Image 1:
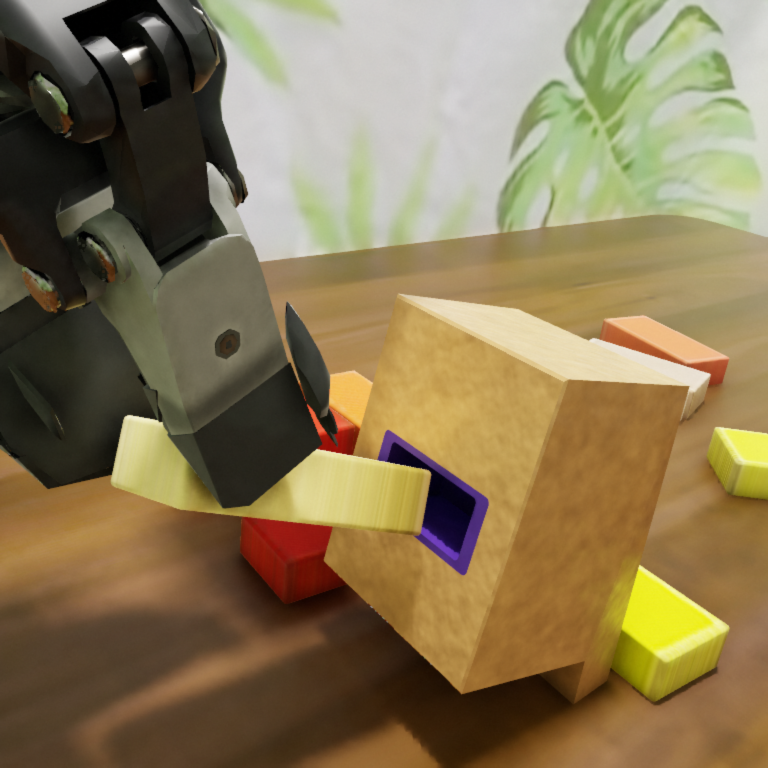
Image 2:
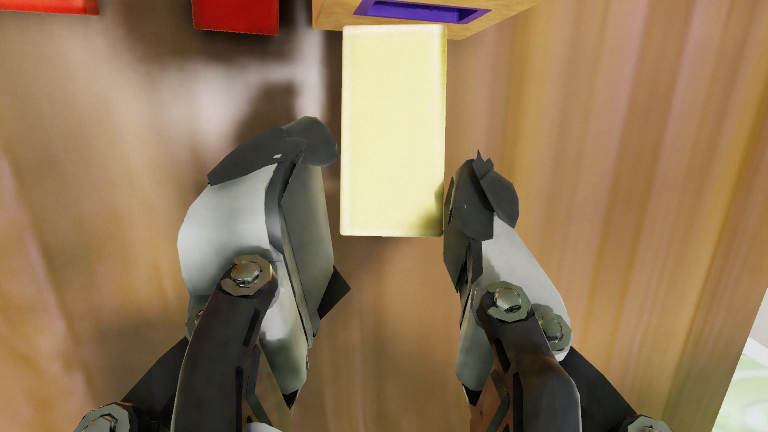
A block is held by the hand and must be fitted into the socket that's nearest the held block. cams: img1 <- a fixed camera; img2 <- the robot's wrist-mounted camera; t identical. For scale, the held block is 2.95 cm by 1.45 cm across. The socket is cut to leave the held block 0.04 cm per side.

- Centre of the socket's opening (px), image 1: (423, 498)
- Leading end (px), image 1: (384, 493)
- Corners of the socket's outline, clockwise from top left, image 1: (393, 440), (476, 499), (456, 562), (376, 497)
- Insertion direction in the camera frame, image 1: [0.77, 0.03, 0.64]
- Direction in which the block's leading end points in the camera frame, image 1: [0.74, 0.19, 0.65]
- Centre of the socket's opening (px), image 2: (420, 12)
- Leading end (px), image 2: (395, 33)
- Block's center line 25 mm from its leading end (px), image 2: (394, 118)
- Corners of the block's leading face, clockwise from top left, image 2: (342, 24), (447, 22), (444, 41), (350, 42)
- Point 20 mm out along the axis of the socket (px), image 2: (417, 83)
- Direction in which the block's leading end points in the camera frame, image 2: [0.02, -1.00, -0.03]
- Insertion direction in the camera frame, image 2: [0.02, -0.98, -0.19]
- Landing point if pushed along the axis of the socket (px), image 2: (396, 12)
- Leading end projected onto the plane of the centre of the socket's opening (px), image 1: (403, 492)
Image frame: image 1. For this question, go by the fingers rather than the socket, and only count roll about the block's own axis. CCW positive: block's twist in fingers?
+3.2°
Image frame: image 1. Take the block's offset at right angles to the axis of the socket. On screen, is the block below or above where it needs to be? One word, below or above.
above
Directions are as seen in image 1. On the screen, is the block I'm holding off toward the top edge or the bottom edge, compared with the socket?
top
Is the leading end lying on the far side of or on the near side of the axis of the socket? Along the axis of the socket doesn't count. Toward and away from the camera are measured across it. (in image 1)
Far side
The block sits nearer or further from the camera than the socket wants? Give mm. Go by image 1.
Further, 6.9 mm.
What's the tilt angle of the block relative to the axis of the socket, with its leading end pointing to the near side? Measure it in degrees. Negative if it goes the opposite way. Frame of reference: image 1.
-2.7
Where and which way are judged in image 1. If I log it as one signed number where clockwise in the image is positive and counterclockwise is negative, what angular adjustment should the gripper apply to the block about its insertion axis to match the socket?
18.7°
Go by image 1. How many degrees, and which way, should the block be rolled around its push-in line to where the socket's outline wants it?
18.7° clockwise.
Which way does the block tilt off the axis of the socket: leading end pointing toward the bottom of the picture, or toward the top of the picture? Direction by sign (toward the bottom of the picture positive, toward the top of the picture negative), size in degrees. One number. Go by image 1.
8.9
